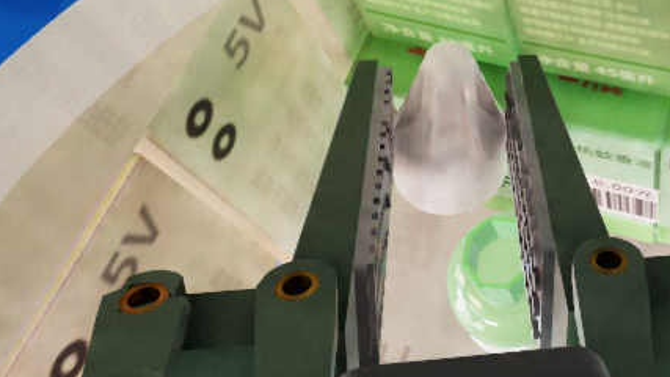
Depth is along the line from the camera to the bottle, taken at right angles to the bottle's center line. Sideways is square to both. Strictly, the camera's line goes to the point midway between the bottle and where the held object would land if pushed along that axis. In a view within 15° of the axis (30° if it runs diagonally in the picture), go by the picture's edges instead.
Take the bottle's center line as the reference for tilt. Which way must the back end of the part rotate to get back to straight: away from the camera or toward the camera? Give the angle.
Toward the camera, 9°
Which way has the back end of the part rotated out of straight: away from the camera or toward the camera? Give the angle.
Away from the camera, 9°
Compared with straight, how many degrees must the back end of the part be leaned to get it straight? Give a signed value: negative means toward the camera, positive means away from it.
-9°
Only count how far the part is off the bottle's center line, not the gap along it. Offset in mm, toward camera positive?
-8 mm
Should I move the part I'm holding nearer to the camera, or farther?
I should move it nearer.
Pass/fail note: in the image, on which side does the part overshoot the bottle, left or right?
Left
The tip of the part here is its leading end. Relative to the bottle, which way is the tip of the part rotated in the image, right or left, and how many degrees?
Left, 15 degrees
